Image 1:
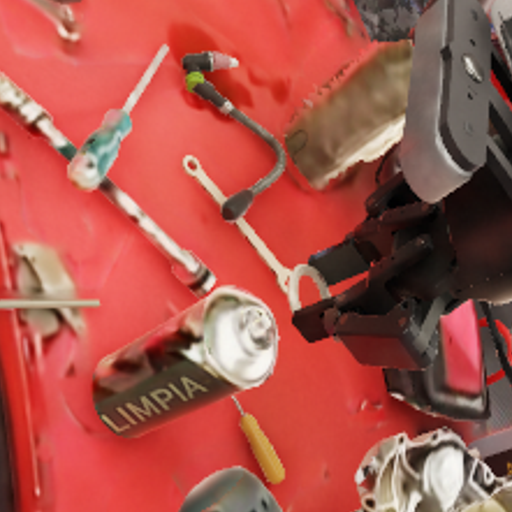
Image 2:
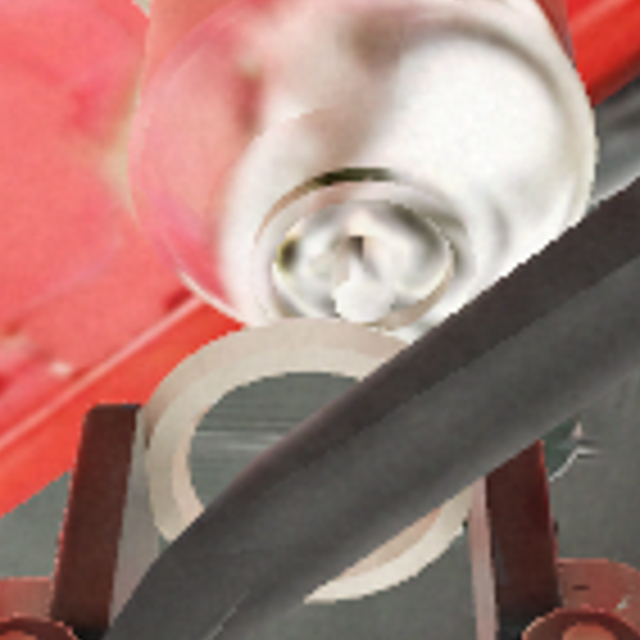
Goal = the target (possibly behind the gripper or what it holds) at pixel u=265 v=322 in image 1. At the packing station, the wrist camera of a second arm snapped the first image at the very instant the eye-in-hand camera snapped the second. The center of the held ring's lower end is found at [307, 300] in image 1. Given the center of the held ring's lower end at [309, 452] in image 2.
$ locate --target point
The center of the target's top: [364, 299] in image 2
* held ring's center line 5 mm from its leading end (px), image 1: [313, 298]
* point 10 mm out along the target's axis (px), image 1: [275, 316]
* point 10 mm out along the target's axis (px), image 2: [365, 352]
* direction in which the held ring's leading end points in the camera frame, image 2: [0.04, -0.68, 0.73]
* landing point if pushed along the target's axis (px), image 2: [309, 271]
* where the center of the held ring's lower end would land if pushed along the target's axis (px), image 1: [274, 318]
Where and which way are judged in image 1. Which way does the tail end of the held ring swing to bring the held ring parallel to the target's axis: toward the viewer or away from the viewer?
toward
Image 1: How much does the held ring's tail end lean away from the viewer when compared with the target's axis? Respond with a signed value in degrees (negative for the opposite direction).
5
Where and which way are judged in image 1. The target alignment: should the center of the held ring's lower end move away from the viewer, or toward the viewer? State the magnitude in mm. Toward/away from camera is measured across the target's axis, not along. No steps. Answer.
toward, 8.7 mm
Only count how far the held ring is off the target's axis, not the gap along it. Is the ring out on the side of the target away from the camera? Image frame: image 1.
Yes
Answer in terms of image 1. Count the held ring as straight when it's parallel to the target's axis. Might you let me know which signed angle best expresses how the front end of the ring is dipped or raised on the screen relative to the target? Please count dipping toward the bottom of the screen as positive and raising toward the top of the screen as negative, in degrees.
-7°
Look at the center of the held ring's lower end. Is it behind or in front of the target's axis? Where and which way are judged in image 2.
in front
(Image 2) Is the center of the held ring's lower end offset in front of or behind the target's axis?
in front
